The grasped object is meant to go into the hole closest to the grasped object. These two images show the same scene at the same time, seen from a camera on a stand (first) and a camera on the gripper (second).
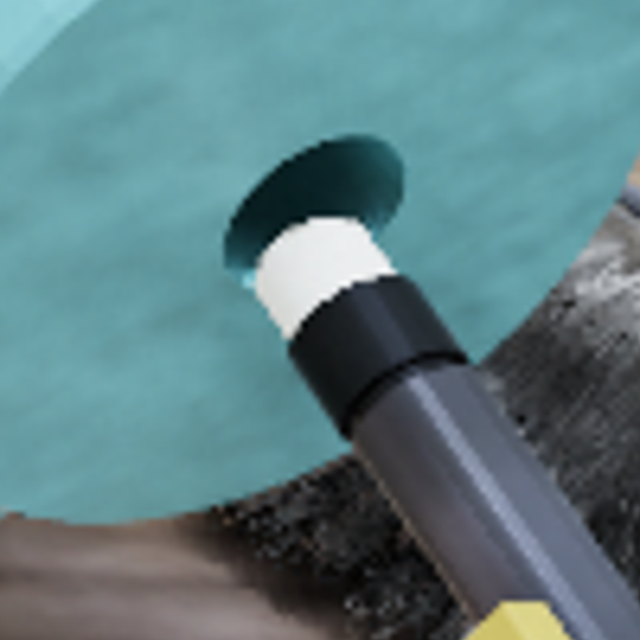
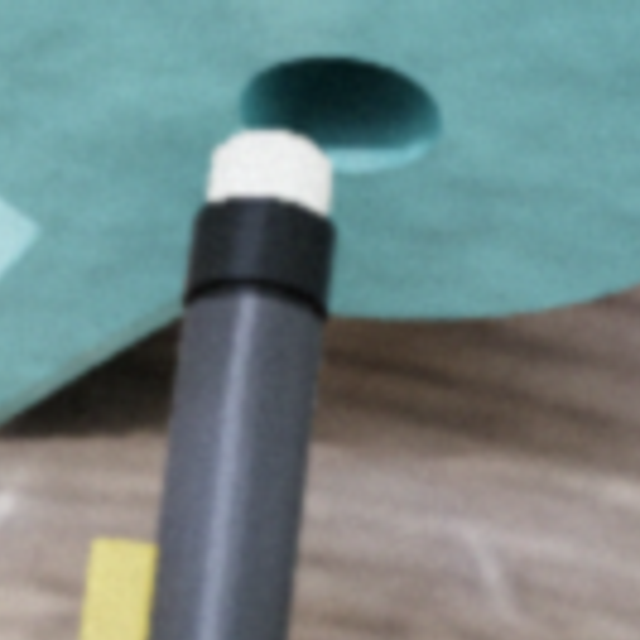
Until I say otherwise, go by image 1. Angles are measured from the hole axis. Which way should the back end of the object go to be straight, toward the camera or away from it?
Toward the camera, by 3°.
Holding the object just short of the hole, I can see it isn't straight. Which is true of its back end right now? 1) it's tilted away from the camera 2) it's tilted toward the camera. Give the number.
1
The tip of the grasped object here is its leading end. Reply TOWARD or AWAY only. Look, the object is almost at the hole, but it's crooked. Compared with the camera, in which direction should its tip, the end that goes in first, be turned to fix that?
AWAY
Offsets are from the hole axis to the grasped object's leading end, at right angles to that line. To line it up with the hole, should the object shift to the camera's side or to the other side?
the other side
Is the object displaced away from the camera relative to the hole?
No
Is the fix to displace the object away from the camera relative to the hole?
Yes
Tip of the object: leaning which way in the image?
Right
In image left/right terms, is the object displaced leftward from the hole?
Yes
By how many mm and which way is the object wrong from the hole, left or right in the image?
2 mm left
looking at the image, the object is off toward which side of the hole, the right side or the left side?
the left side
